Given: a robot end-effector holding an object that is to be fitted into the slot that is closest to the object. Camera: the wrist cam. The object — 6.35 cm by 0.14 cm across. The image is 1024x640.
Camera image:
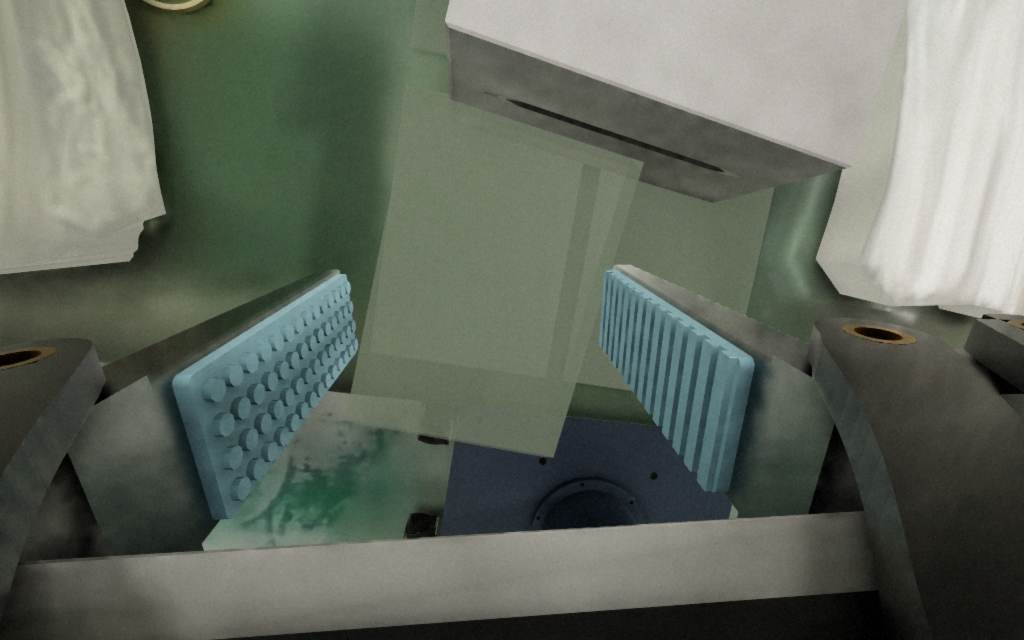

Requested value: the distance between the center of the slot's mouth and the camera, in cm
12.4 cm
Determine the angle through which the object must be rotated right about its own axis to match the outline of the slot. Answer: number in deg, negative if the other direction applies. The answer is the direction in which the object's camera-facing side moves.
-1
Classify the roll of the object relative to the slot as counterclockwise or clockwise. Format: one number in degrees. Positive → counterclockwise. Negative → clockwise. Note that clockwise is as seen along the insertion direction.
-1
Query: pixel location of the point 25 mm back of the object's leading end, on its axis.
[509, 221]
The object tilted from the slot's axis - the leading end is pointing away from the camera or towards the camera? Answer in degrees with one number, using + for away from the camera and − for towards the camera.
-5
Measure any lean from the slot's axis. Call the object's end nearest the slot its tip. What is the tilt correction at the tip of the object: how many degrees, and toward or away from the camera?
5° away from the camera
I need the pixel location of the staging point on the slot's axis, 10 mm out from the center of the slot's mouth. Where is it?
[610, 174]
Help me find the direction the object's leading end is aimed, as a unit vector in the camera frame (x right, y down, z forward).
[0.26, -0.95, -0.17]
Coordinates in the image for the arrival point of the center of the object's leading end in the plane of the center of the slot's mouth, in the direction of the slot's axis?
[538, 108]
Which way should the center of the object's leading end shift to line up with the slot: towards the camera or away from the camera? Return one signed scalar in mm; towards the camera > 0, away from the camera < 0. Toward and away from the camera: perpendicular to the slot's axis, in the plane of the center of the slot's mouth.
-5.5
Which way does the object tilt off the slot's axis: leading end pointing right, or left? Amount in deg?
1 degree right
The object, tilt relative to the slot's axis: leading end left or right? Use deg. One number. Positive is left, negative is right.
-1
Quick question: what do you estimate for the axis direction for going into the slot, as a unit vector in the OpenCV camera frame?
[0.25, -0.96, -0.09]
